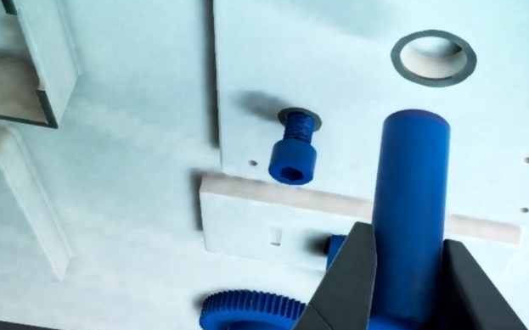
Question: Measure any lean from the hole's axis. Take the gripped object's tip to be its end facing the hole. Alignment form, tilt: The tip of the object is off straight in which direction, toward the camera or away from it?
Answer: The tip is off straight by 3° toward the camera.
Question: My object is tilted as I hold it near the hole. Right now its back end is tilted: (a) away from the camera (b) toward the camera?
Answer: a
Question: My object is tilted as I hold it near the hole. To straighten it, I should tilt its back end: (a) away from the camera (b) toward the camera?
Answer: b
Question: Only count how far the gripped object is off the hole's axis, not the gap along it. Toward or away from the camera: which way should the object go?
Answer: Away from the camera
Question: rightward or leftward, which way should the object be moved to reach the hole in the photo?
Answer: rightward
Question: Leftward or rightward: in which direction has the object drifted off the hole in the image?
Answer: Leftward
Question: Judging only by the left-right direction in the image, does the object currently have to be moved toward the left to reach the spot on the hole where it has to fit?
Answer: No
